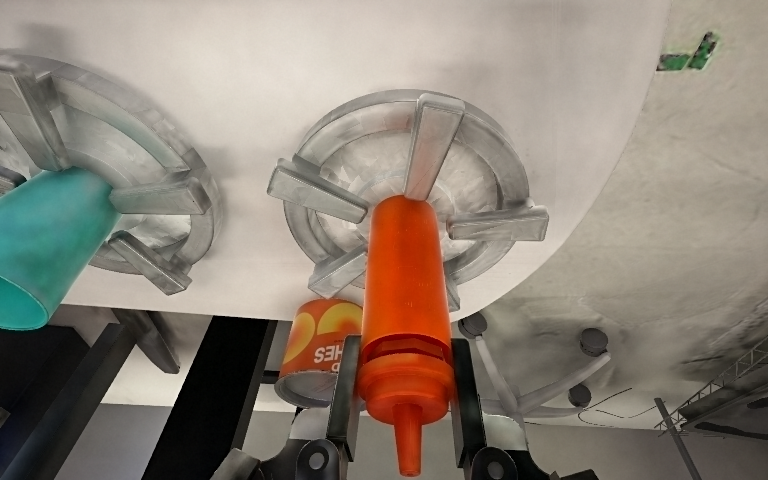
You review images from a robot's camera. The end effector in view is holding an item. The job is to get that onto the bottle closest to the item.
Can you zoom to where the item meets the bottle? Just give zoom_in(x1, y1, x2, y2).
zoom_in(290, 270, 500, 480)
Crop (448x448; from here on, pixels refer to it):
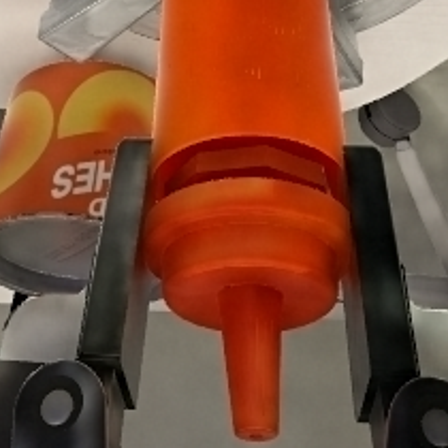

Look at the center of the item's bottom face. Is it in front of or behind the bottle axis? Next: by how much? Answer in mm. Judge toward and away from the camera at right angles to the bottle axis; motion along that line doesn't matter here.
Behind, 0.3 mm

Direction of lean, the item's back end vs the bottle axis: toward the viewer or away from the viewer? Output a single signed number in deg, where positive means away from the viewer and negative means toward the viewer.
1

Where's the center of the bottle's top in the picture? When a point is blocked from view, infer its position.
[249, 209]

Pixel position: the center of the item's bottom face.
[248, 228]

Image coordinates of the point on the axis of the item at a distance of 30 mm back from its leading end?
[249, 433]

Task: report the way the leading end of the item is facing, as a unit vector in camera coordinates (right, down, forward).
[0.04, -0.69, 0.72]

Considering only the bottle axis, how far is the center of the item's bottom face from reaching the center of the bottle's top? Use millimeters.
3.1 mm

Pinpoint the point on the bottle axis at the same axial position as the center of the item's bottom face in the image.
[249, 227]

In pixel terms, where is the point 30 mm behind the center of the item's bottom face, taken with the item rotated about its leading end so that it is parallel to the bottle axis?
[249, 433]

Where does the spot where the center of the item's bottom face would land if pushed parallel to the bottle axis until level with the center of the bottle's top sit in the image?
[248, 210]
